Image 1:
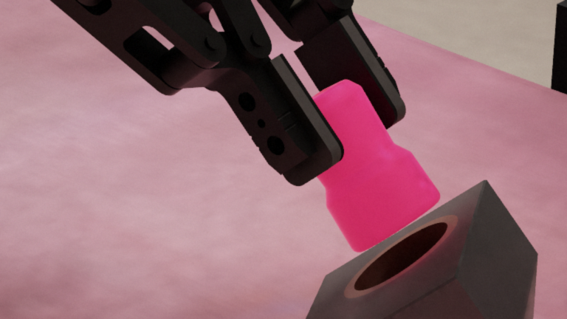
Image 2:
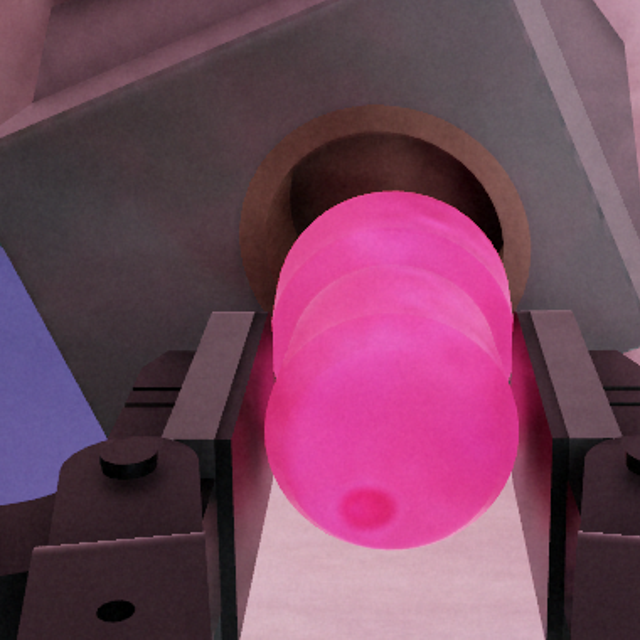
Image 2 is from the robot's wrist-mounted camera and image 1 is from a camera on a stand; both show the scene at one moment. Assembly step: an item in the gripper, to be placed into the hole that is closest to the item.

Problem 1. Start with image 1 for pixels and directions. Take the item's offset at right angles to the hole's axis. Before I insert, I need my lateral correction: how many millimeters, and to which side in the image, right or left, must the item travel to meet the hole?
5 mm, left
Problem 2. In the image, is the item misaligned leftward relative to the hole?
No
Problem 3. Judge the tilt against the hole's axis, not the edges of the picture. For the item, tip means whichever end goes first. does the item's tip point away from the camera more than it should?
no
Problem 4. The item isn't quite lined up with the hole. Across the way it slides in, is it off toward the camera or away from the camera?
toward
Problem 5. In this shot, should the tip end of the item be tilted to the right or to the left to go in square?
It should be tilted to the right.
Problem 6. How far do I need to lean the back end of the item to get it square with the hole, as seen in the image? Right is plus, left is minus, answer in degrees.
-2°
